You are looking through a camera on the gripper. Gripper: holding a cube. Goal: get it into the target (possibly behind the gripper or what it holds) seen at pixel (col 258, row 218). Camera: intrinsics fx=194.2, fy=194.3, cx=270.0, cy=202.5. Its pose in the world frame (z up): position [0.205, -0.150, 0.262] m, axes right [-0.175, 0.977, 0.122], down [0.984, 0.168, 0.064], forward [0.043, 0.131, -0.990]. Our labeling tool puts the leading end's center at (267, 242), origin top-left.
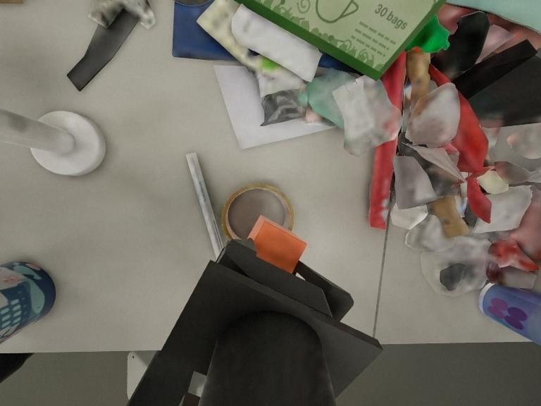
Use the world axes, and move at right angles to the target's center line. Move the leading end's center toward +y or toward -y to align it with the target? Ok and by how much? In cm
-y, 1.5 cm

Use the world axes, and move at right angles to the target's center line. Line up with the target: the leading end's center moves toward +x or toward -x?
-x

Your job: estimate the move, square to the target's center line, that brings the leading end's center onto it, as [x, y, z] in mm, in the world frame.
[-25.7, -14.9, 0.0]

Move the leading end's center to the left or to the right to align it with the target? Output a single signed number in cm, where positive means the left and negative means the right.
1.0

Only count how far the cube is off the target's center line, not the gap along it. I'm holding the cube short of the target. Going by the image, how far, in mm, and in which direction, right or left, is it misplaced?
10 mm, right

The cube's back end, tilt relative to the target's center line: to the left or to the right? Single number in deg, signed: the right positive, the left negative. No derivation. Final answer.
0

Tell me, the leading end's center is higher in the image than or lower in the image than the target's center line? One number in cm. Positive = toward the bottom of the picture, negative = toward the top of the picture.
2.8

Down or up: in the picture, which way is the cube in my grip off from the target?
down

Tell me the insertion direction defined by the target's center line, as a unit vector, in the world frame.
[0.00, 0.00, -1.00]

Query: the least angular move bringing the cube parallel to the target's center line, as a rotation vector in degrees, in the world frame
[0, 0, 0]

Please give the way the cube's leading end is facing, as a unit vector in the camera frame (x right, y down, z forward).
[-0.13, -0.06, 0.99]

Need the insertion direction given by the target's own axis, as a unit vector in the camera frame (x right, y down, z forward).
[-0.12, -0.06, 0.99]

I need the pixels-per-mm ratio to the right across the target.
0.8

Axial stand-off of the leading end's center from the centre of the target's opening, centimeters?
Hard to tell from nearly end-on: about 0 to 2.4 cm. A side view would help.

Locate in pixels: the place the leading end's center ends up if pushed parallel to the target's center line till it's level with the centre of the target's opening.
(267, 241)

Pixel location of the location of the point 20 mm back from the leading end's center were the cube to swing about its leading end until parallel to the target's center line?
(269, 247)
